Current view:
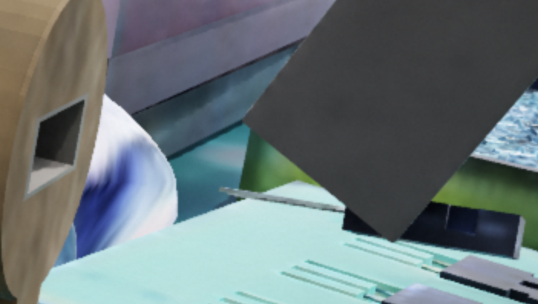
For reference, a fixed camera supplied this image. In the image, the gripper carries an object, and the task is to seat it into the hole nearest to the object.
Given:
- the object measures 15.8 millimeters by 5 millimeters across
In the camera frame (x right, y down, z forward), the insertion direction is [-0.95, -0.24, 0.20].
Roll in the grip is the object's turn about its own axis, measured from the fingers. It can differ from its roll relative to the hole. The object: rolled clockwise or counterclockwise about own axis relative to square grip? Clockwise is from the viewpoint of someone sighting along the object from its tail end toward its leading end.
Clockwise

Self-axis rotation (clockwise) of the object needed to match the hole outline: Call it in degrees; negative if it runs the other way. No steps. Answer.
-14.2

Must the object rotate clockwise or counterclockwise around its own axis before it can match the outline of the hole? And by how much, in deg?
Counterclockwise, 14.2°

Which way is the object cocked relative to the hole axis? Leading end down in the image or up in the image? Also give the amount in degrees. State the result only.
Down, 4.3°

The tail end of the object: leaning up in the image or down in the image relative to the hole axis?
Up

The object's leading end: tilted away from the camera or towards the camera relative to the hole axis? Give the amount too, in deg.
Away, 0.8°

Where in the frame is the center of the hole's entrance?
(57, 144)

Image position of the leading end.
(227, 191)

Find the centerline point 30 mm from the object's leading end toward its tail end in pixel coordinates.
(466, 229)

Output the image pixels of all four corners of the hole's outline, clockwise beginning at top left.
(40, 122), (85, 98), (73, 165), (27, 193)

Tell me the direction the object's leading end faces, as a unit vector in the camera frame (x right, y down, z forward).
[-0.96, -0.16, 0.22]

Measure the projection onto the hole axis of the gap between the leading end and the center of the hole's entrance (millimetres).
22.8 mm

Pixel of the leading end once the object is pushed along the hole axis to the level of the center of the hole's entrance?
(55, 150)
